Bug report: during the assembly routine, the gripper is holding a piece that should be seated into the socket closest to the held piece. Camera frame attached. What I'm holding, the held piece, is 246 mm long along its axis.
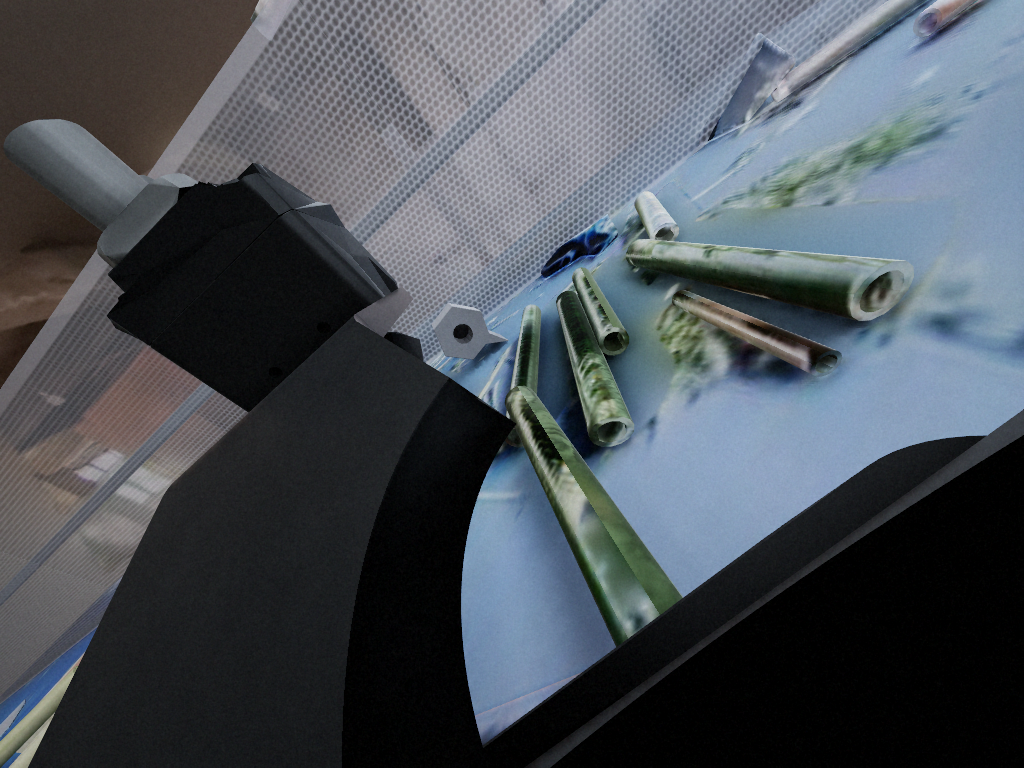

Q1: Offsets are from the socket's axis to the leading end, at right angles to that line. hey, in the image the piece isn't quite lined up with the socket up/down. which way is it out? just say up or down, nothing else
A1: down
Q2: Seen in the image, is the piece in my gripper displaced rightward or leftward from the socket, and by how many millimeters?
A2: Rightward, 9 mm
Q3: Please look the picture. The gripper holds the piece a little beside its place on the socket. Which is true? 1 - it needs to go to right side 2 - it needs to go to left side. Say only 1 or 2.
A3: 2
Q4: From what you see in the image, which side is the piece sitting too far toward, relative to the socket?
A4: The right
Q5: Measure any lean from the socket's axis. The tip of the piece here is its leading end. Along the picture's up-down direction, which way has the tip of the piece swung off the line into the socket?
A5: Upward
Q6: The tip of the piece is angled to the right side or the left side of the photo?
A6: It is angled to the right side.
